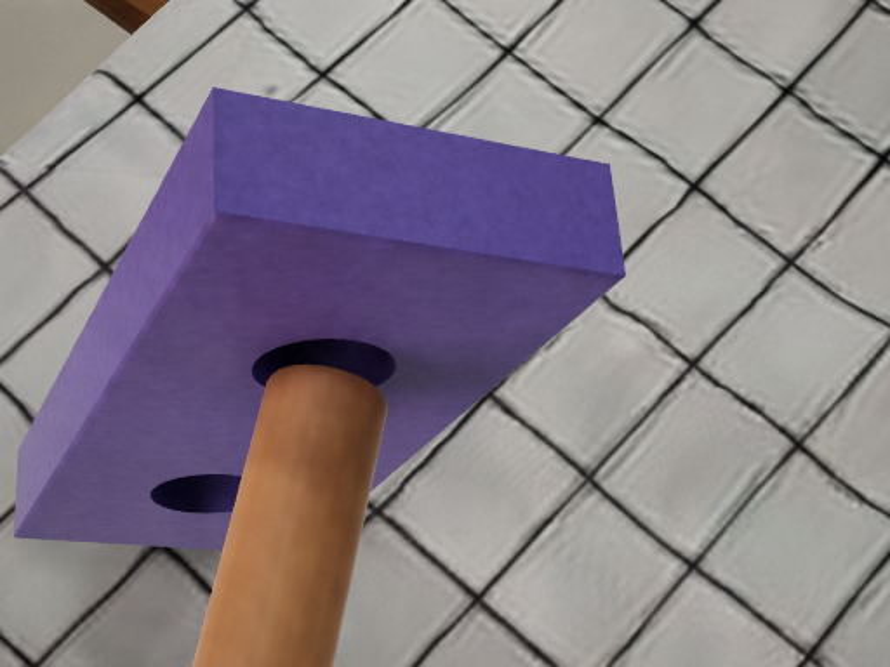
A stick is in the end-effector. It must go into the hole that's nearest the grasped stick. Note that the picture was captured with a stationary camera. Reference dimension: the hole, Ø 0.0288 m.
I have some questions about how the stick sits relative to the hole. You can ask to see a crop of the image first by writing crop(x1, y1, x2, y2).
crop(120, 247, 540, 667)
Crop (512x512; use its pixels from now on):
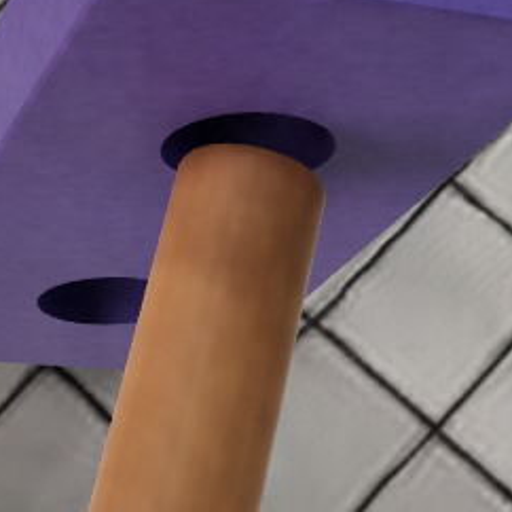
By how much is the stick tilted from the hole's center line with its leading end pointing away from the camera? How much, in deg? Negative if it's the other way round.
4
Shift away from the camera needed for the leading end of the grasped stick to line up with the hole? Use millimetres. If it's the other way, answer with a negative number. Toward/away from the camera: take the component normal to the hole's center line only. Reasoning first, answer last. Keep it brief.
Leading end at [253, 177], hole at [248, 149]
Gap along the axis ≈ 5.2 mm
Pushed straight in, it lands at [252, 148]
Its miss has a component of 0.5 px closer to the camera
Scale that way ≈ 2.46 px/mm
Offset = 0.5 / 2.46 = 0.2 mm
=> 0.2
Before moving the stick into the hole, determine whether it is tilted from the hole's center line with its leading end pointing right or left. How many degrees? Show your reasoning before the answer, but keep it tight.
Leading end at [253, 177]
30 mm back along its center line: [213, 347]
If it were straight, that would be at [261, 355]
The difference has a component of 47.6 px left
At about 6.47 px/mm, that's 47.6 / 6.47 = 7.4 mm
Its rear end leans asin(7.4 / 30) = 14° that way, so its leading end points right
=> 14° right
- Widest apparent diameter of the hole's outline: 175 px
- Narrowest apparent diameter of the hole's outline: 71 px
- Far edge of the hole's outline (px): [250, 183]
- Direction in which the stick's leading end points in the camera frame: [0.17, -0.85, 0.49]
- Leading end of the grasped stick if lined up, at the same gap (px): [249, 178]
